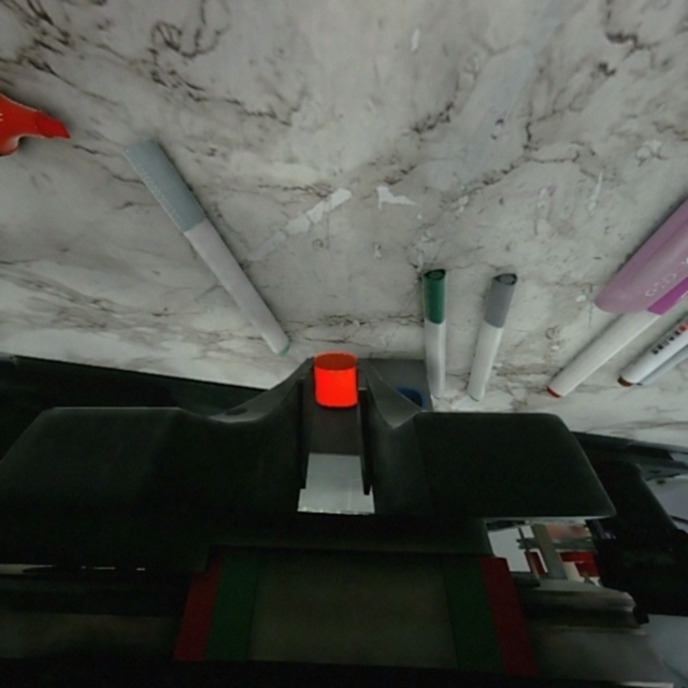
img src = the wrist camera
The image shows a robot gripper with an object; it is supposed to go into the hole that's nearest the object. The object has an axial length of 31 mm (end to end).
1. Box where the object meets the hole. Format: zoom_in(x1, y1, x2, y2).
zoom_in(290, 350, 400, 460)
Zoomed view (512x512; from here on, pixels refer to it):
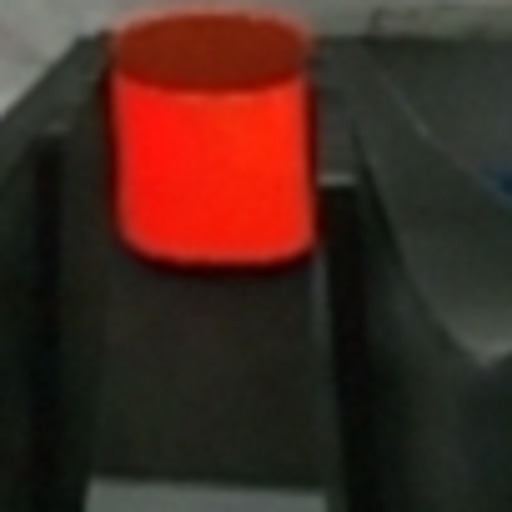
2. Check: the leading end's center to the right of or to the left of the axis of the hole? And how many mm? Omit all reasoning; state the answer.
0.3 mm right
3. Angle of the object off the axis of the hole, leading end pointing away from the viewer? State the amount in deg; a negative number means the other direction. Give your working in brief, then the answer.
Leading end at [221, 210]
30 mm back along its center line: [211, 53]
If it were straight, that would be at [210, 76]
The difference has a component of 23.9 px away from the viewer
At about 6.66 px/mm, that's 23.9 / 6.66 = 3.6 mm
Its back end leans asin(3.6 / 30) = 7° that way, so its leading end points toward the viewer
Final answer: -7
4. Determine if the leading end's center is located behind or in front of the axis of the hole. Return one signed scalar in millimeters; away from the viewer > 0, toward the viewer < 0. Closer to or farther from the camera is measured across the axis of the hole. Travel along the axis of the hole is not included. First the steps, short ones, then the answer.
Leading end at [221, 210], hole at [220, 221]
Gap along the axis ≈ 8.7 mm
Pushed straight in, it lands at [224, 242]
Its miss has a component of 21.8 px toward the viewer
Scale that way ≈ 6.21 px/mm
Offset = 21.8 / 6.21 = 3.5 mm
Final answer: -3.5
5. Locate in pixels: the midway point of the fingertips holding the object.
[212, 28]
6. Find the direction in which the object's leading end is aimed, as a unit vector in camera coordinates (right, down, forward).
[0.03, 0.76, 0.65]
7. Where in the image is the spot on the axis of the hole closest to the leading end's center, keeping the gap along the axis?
[217, 188]
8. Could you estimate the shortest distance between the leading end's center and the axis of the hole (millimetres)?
3.5
